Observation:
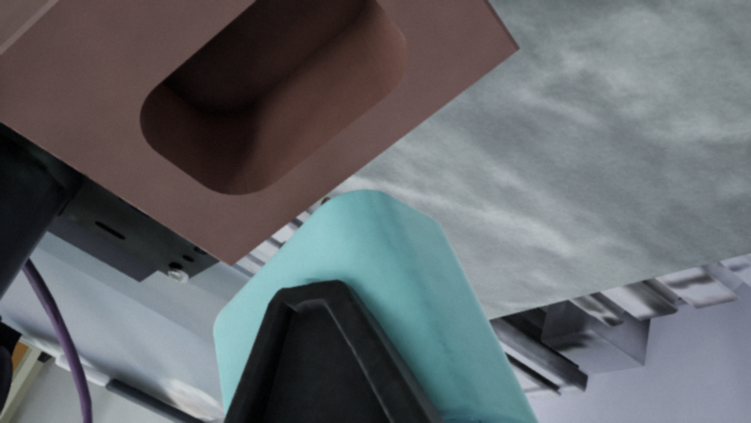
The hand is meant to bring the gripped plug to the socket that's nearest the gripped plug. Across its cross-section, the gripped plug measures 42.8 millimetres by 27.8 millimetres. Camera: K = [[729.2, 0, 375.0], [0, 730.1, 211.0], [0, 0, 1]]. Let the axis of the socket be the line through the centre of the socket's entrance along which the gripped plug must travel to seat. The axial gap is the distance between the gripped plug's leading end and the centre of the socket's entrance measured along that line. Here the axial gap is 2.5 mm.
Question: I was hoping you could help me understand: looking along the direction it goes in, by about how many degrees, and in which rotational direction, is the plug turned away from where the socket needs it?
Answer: 12° counterclockwise

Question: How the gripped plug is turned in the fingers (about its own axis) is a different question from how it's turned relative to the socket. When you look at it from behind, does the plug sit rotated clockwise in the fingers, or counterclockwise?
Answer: counterclockwise

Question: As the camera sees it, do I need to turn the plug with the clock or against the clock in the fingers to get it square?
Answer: with

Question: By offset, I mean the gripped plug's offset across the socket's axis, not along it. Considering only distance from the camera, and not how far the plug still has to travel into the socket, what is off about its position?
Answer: It is too far from the camera

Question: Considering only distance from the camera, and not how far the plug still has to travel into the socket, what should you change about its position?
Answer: Move it closer to the camera

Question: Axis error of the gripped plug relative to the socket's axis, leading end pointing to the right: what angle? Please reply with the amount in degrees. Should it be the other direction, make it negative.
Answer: 0

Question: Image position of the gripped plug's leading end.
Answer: (310, 224)

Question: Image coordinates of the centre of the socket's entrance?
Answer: (277, 92)

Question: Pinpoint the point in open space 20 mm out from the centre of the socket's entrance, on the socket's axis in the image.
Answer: (300, 166)

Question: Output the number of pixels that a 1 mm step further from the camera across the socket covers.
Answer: 5.1

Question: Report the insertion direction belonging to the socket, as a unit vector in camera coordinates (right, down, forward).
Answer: [-0.27, -0.66, 0.70]

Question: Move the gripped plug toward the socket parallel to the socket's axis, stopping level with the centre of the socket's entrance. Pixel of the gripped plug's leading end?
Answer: (307, 215)
